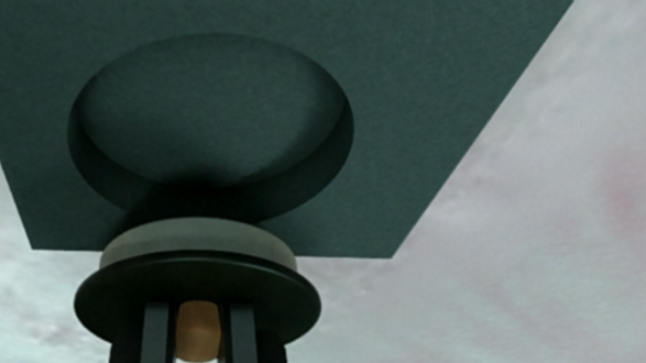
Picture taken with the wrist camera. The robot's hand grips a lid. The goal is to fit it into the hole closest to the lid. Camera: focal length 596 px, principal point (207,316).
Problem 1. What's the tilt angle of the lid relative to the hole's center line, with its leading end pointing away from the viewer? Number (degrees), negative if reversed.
-0.9
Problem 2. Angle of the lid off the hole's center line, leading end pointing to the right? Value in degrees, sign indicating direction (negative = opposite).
1.3
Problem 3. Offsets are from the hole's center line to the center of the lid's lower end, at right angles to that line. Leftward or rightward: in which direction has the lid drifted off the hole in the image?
Leftward
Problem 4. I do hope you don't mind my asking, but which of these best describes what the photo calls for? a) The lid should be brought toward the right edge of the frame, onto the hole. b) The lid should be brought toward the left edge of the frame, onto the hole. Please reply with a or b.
a
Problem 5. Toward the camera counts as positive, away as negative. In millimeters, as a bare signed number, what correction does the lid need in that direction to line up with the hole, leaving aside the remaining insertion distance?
28.6
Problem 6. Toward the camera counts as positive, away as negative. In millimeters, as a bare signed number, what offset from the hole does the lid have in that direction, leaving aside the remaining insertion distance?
-28.6
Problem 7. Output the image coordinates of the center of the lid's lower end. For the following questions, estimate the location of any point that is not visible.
(198,269)
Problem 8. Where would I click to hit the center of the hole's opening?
(210,151)
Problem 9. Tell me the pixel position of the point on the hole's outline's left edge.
(70,153)
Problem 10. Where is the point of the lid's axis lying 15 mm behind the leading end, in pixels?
(197,324)
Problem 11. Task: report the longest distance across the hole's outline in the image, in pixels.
286
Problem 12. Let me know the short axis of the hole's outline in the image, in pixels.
195
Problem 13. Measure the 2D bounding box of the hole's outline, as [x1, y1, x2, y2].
[67, 33, 353, 228]
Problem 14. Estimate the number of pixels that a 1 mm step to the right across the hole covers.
4.6
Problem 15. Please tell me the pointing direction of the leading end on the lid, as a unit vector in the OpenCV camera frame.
[0.00, -0.92, 0.40]
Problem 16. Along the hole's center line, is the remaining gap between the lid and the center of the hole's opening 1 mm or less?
No
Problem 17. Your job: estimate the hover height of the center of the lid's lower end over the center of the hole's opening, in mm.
13.2
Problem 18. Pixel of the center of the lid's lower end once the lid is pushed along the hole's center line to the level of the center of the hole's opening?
(197,225)
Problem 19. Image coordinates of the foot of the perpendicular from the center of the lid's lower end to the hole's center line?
(211,201)
